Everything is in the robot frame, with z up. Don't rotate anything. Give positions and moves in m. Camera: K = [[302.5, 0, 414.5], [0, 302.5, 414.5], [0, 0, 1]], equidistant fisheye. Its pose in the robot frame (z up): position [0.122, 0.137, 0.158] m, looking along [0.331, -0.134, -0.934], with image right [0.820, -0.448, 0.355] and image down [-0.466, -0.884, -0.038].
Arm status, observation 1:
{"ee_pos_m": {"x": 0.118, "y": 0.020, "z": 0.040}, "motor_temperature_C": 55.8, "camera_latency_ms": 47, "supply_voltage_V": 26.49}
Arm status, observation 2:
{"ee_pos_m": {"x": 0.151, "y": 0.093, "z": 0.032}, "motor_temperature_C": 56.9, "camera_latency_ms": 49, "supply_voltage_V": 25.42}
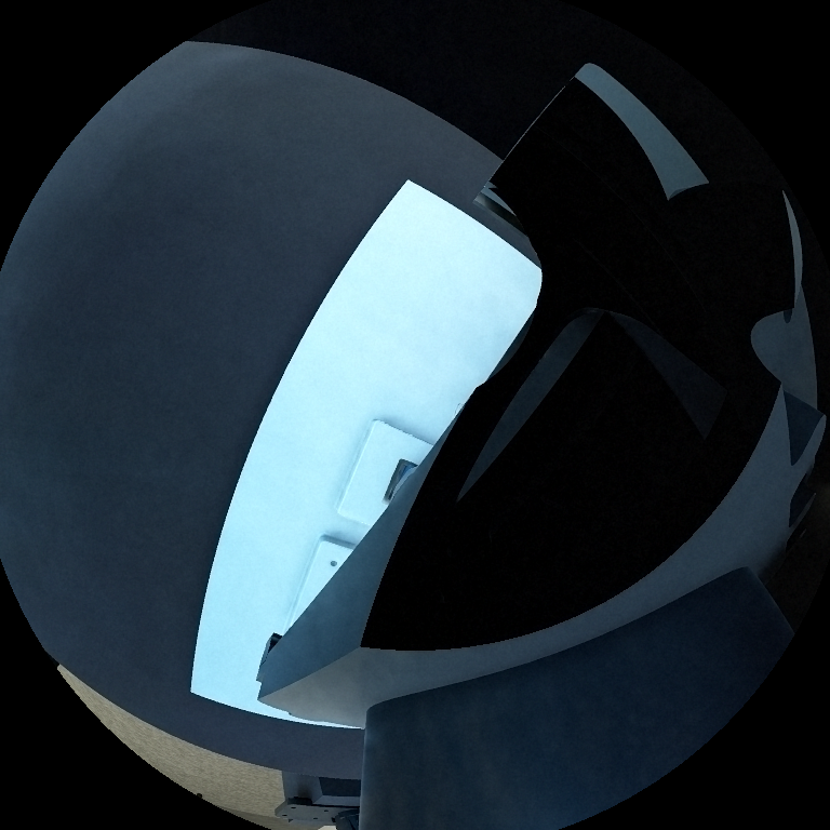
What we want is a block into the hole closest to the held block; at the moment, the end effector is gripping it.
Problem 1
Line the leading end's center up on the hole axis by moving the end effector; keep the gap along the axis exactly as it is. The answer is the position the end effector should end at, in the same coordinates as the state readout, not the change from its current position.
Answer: {"x": 0.151, "y": 0.093, "z": 0.032}
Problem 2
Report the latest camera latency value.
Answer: 49 ms
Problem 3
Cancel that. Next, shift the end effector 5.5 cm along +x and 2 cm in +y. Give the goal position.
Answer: {"x": 0.206, "y": 0.113, "z": 0.032}
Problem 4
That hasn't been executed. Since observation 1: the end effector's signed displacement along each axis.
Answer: {"x": 0.033, "y": 0.073, "z": -0.008}
